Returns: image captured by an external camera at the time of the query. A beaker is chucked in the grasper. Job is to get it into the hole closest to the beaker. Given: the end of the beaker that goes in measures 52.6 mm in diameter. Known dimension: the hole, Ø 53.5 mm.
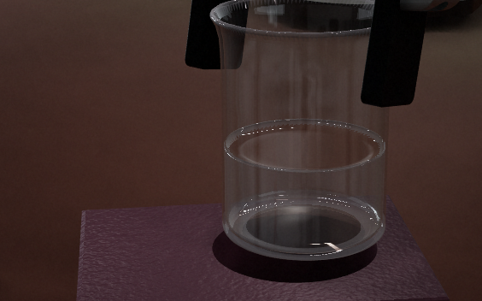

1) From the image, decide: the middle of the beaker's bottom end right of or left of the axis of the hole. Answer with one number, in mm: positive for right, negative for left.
2.9
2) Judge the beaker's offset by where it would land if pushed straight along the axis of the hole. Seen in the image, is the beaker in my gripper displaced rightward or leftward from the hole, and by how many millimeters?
Rightward, 2.9 mm
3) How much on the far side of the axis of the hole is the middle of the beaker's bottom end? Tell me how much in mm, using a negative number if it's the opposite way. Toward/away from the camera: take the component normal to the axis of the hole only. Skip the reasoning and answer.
1.0
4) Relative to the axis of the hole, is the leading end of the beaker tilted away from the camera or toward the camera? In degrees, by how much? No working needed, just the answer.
Toward, 1°
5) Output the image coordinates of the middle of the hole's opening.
(294, 246)
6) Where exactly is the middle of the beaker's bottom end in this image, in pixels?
(303, 230)
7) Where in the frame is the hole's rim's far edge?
(294, 214)
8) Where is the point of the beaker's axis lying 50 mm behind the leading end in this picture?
(305, 81)
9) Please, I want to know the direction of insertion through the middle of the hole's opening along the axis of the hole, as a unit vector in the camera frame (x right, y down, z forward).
[0.02, 0.94, 0.35]
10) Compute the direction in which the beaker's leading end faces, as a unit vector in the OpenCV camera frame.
[0.01, 0.94, 0.33]
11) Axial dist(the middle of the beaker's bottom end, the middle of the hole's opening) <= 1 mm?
No
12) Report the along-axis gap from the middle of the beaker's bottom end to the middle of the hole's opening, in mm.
5.2 mm
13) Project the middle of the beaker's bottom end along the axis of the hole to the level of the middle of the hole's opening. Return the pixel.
(303, 245)
